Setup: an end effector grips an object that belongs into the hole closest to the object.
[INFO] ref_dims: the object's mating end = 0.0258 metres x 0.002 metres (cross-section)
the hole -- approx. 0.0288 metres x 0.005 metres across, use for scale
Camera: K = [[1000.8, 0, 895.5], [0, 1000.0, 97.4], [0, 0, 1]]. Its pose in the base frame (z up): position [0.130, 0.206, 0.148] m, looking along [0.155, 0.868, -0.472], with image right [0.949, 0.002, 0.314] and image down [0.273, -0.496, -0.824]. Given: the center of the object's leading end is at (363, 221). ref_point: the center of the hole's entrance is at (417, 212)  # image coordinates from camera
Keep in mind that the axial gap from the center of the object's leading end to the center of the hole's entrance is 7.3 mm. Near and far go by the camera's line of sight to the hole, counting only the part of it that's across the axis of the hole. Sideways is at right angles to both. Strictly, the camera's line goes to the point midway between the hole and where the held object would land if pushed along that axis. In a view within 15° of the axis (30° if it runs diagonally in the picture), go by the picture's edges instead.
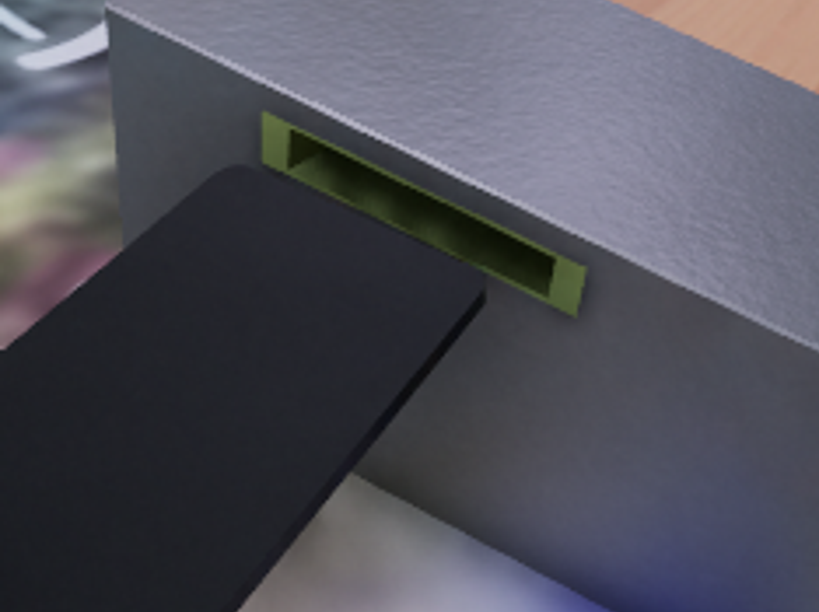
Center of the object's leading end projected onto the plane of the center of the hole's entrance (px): (424, 181)

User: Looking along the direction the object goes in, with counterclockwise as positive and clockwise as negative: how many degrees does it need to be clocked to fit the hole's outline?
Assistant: -2°

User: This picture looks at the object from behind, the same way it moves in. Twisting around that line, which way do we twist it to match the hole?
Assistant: Clockwise.

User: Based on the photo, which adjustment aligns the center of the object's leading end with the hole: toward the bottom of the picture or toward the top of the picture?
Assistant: Down

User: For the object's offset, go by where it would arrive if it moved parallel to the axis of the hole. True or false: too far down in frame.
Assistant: False
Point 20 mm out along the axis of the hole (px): (230, 342)
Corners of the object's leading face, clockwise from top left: (232, 159), (495, 271), (497, 285), (238, 174)
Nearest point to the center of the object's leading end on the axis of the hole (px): (357, 254)
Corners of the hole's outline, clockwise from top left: (289, 127), (556, 257), (548, 298), (287, 170)

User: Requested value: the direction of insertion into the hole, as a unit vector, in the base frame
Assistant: [0.30, 0.95, 0.00]
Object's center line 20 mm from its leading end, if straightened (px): (138, 369)

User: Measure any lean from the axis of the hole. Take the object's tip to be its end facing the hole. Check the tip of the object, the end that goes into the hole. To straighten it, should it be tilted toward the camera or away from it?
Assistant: Away from it

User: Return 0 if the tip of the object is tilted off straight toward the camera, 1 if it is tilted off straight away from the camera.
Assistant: 0
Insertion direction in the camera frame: [0.29, -0.39, 0.87]
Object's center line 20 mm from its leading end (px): (163, 423)

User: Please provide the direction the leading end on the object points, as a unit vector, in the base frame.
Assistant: [0.25, 0.93, 0.28]

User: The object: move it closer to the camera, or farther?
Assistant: Farther
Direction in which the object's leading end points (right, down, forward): [0.33, -0.62, 0.71]
